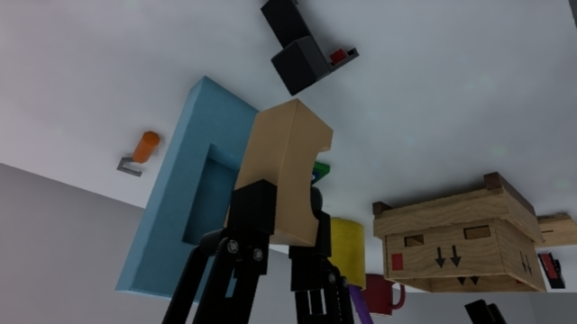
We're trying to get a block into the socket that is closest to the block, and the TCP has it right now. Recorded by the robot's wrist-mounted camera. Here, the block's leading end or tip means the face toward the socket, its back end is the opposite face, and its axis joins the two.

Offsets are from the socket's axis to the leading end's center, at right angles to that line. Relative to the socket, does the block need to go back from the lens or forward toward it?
Forward toward the lens, 2 mm.

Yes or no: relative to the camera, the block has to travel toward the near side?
Yes

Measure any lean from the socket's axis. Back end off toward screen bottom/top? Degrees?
Toward screen bottom, 9°

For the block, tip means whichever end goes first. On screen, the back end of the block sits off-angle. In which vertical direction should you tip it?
Up

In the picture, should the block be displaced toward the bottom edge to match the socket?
Yes
